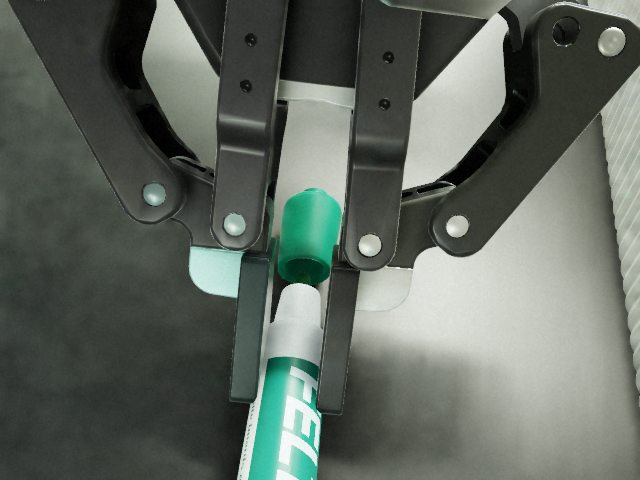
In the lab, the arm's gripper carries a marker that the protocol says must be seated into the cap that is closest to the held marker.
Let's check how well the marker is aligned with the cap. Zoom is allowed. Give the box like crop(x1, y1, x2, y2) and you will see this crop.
crop(180, 210, 390, 420)
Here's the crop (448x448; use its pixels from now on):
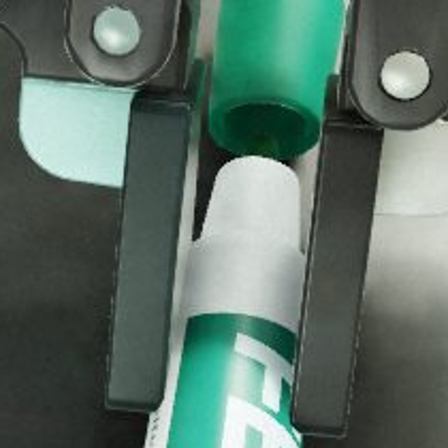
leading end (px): (263, 139)
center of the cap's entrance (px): (263, 130)
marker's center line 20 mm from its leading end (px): (247, 262)
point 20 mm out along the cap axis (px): (246, 258)
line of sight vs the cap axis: 57°
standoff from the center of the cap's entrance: 2 mm
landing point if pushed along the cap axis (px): (265, 124)
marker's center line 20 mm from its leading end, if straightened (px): (245, 269)
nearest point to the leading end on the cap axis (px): (261, 144)
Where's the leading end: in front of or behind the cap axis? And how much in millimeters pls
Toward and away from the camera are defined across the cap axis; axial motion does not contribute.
2 mm in front
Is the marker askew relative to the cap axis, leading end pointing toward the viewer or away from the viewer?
away
